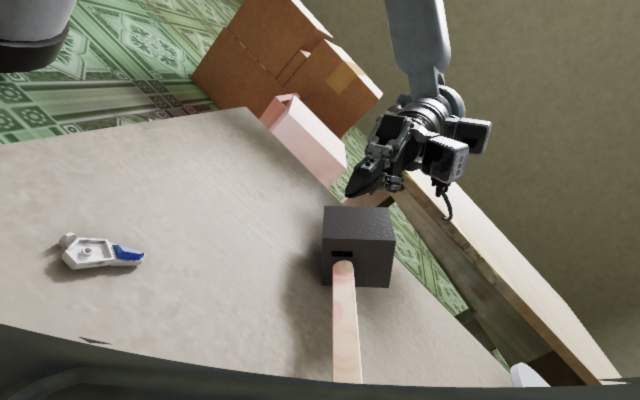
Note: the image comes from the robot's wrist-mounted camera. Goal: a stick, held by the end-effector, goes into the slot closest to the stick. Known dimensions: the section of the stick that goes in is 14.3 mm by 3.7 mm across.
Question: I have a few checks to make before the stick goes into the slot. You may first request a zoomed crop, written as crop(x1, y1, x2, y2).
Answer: crop(300, 240, 400, 340)
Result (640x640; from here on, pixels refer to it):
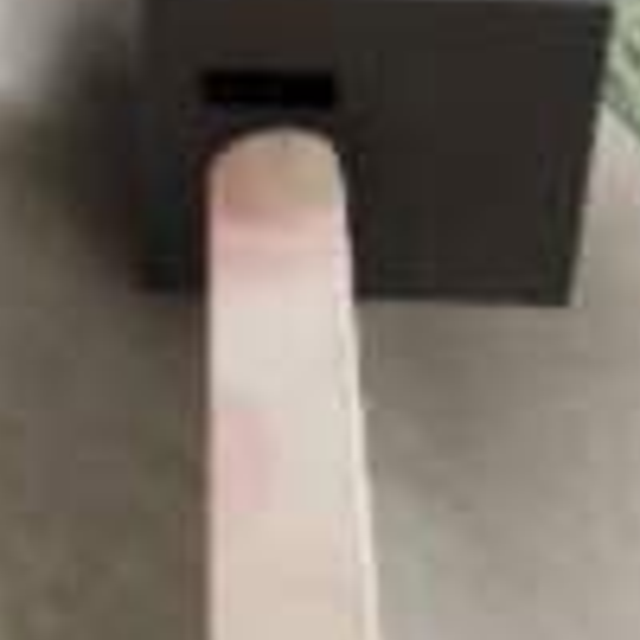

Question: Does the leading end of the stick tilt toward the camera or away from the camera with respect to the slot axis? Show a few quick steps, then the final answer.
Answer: If it were straight, the stick would be seen about 41° from end-on
It's seen about 39° from end-on
Its tail end leans 41 - 39 = 2° toward the camera, so its leading end points away from the camera
Answer: away

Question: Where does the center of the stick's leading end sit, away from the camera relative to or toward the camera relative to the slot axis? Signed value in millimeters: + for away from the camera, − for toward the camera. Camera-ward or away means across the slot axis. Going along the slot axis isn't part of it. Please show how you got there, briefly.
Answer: Leading end at (274, 142), slot at (268, 89)
Gap along the axis ≈ 7.2 mm
Pushed straight in, it lands at (273, 100)
Its miss has a component of 11.6 px away from the camera
Scale that way ≈ 6.81 px/mm
Offset = 11.6 / 6.81 = 1.7 mm
Answer: 1.7

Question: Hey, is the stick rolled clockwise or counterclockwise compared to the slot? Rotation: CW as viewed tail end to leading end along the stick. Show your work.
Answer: Across its leading end, its midline runs from (233, 147) to (315, 137)
Matched to the slot, that would run from (233, 141) to (316, 144)
So it's rolled about 11° counterclockwise
Answer: counterclockwise

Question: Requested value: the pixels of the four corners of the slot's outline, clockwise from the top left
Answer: (199, 68), (339, 73), (336, 109), (198, 105)

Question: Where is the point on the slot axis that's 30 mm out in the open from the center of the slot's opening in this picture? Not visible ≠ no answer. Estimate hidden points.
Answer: (272, 277)

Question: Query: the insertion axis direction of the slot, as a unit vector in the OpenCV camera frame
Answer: [0.05, -0.50, 0.86]
